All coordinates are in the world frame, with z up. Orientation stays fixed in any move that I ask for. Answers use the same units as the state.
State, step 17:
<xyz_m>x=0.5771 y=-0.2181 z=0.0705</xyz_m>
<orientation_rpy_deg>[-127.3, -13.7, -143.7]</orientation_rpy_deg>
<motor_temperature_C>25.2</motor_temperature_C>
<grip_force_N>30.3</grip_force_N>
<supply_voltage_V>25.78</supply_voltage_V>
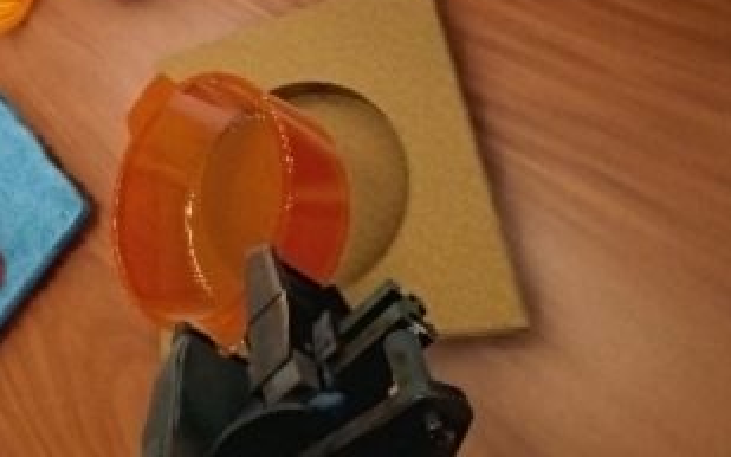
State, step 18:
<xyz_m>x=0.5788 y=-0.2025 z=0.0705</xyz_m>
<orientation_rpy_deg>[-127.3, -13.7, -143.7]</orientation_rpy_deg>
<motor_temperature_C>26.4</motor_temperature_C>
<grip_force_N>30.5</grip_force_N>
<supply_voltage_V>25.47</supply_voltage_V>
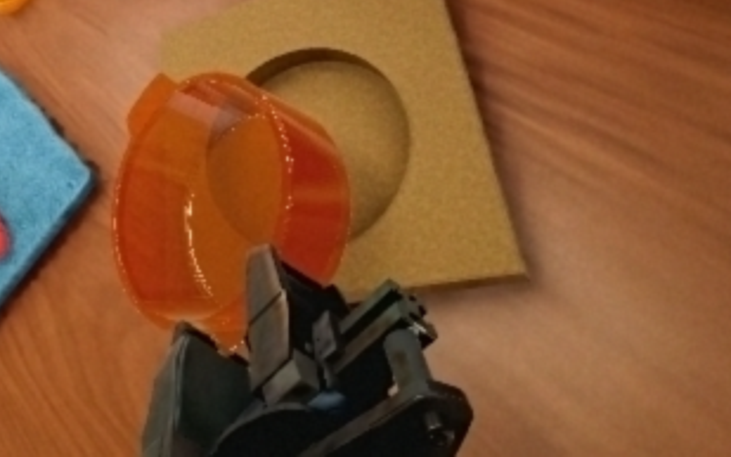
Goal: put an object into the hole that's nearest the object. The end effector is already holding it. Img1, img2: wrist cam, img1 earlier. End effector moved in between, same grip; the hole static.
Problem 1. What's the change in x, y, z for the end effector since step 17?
x=0.0017 y=0.0156 z=0.0000
